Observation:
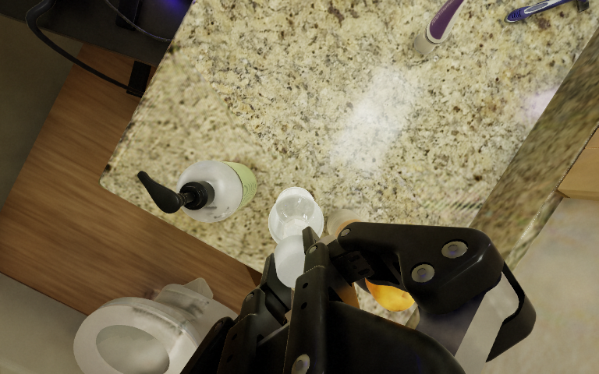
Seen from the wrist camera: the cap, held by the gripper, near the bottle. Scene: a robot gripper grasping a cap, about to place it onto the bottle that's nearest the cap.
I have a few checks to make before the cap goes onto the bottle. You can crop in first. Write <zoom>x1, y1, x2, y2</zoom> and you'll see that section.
<zoom>260, 200, 360, 300</zoom>
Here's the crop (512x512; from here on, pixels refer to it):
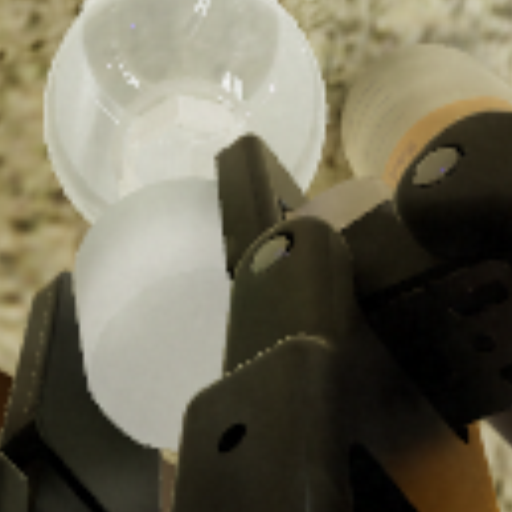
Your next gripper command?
Tilt the cap's rear end 8° left and 16° to the near side, pivoting on its leading end. Shift the cap 2.0 mm right. Then guide it straight on.
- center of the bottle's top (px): [189, 185]
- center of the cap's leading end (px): [179, 267]
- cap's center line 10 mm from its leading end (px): [191, 317]
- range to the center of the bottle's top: 18.7 cm
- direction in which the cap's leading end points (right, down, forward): [-0.18, -0.35, 0.92]
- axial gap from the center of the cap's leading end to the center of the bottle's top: 33.7 mm
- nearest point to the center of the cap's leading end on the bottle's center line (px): [193, 264]
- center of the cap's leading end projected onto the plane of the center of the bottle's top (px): [177, 188]
